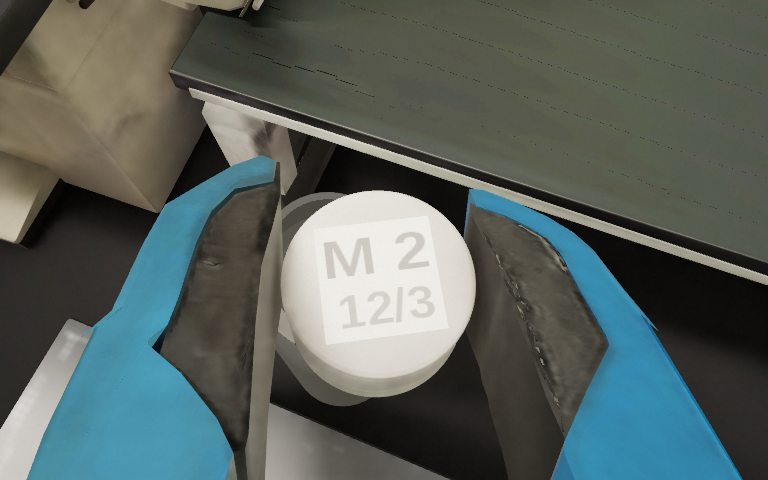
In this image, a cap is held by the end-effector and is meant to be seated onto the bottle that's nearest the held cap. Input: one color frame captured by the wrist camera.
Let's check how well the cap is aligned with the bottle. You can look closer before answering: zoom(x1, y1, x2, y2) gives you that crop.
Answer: zoom(160, 50, 590, 480)
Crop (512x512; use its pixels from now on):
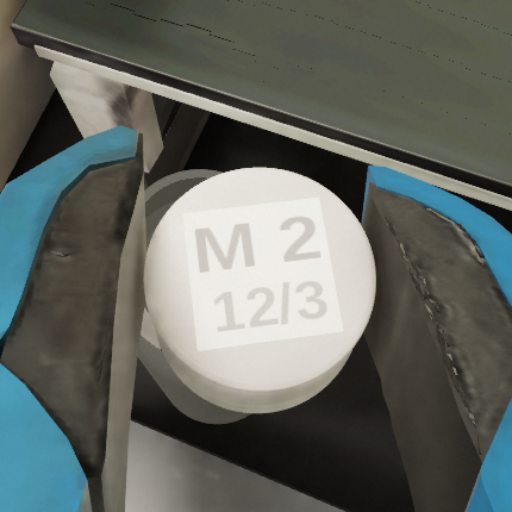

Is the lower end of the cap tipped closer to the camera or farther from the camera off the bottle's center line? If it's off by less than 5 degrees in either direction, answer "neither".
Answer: neither

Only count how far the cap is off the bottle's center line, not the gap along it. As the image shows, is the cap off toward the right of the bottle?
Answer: Yes

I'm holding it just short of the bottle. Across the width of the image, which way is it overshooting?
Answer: To the right.

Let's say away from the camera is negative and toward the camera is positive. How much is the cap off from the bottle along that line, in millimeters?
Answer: +19 mm

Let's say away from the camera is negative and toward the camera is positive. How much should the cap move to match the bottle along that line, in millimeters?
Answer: -19 mm
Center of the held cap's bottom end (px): [256, 309]
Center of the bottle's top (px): [198, 239]
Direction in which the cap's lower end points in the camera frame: [-0.04, 0.35, 0.94]
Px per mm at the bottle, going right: 4.5
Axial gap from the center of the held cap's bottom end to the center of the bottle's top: 9 mm
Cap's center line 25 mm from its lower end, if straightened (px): [260, 273]
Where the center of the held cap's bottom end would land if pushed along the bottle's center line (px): [255, 319]
